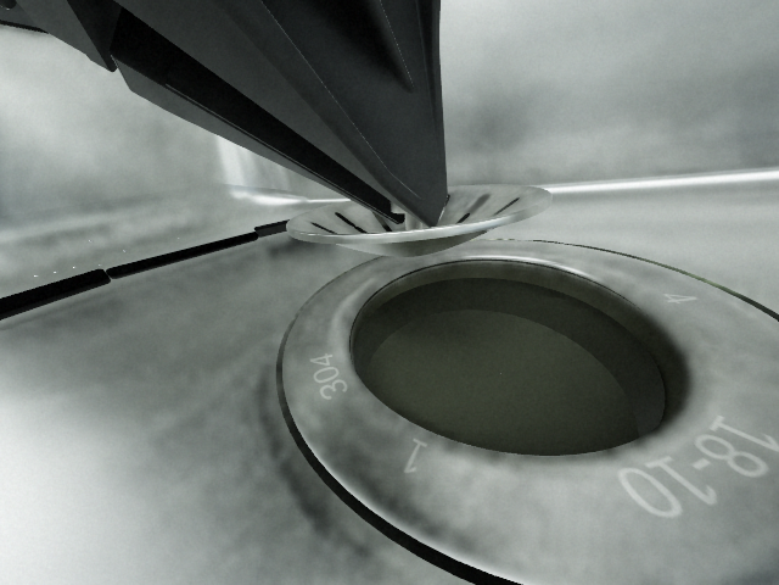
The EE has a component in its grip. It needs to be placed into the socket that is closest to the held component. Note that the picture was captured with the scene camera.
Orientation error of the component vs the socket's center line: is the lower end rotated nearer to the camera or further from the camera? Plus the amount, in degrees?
0 degrees
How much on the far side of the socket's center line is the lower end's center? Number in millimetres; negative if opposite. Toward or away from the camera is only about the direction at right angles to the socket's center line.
21.9
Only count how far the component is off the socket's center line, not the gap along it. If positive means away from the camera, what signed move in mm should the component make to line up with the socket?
-21.9 mm
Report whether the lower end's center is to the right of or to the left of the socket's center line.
left
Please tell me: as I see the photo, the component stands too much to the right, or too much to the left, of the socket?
Too much to the left
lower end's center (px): x=413, y=247
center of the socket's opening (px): x=481, y=295
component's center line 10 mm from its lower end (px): x=411, y=220
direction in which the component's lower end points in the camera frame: [0.12, 0.88, 0.46]
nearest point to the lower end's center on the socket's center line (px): x=482, y=267
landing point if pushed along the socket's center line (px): x=416, y=269
